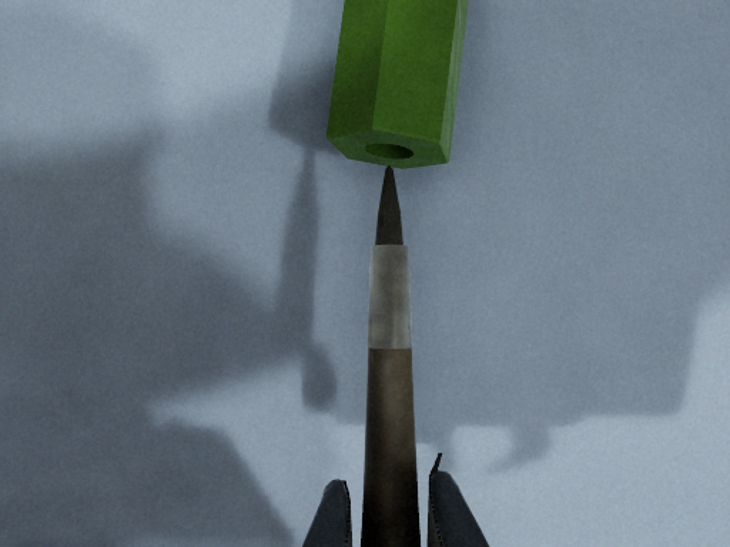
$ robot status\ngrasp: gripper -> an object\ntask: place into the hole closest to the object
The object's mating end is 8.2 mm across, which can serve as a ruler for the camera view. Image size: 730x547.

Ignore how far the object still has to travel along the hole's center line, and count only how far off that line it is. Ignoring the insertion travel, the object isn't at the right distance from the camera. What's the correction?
Move it farther from the camera.

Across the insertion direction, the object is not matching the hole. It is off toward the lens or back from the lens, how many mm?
Toward the lens, 4.3 mm.

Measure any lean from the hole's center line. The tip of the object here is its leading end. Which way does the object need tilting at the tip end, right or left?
Right

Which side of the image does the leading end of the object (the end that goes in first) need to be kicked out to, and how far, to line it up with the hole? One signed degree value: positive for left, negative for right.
-7°

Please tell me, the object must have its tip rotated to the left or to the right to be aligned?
To the right.
